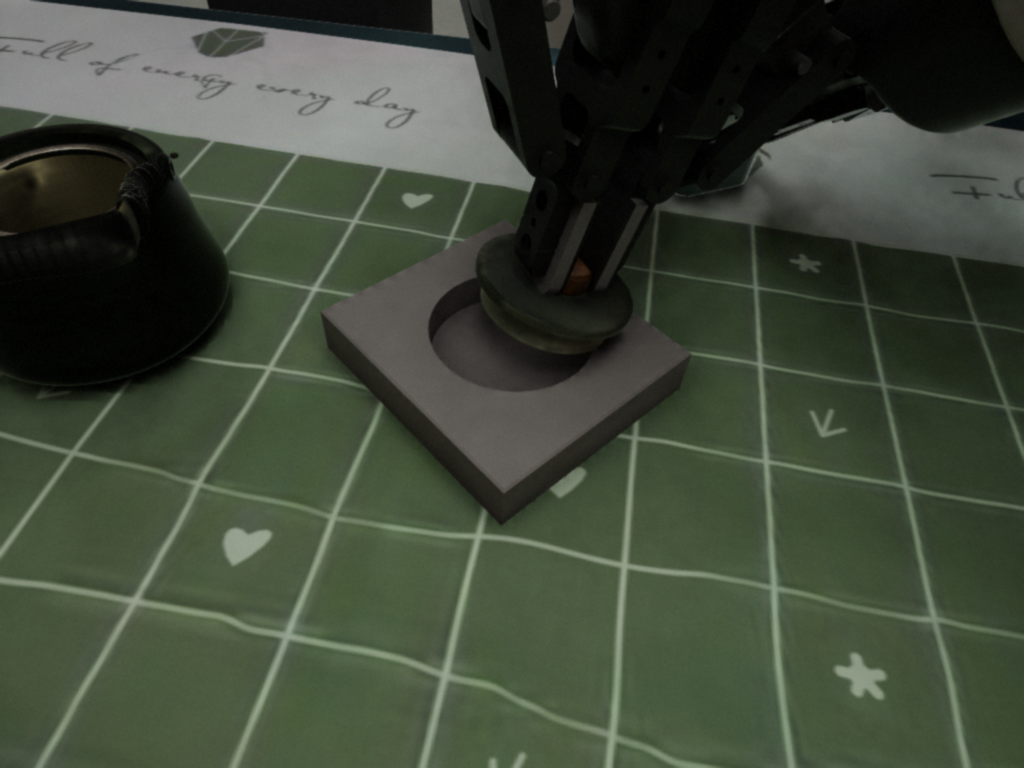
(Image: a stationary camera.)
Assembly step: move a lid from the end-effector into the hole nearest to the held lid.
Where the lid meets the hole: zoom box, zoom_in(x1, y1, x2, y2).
zoom_in(320, 150, 670, 500)
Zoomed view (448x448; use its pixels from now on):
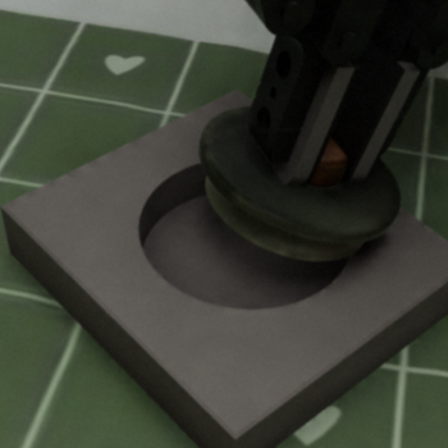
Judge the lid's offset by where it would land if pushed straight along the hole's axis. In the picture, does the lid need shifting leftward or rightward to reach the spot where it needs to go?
It needs shifting leftward.
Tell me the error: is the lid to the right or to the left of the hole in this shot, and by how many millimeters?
To the right, 11.0 millimeters
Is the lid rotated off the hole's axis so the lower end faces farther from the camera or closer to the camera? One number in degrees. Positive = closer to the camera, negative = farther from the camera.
8
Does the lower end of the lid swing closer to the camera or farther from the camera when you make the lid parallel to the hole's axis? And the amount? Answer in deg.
Farther, 8°
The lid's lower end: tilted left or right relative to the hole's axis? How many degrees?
Left, 14°
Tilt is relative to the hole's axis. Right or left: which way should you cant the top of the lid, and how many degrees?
Left, 14 degrees
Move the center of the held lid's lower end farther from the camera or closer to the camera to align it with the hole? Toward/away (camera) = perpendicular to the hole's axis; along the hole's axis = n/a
Closer
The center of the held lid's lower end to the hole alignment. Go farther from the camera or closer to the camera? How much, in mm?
Closer, 3.0 mm
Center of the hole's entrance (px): (246, 227)
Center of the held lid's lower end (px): (287, 205)
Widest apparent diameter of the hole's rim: 215 px
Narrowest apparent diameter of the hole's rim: 151 px
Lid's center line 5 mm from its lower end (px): (292, 191)
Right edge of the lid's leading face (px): (366, 229)
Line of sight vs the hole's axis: 46°
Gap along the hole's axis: 7.6 mm
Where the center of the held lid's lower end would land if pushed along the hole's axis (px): (284, 223)
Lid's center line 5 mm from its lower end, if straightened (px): (288, 192)
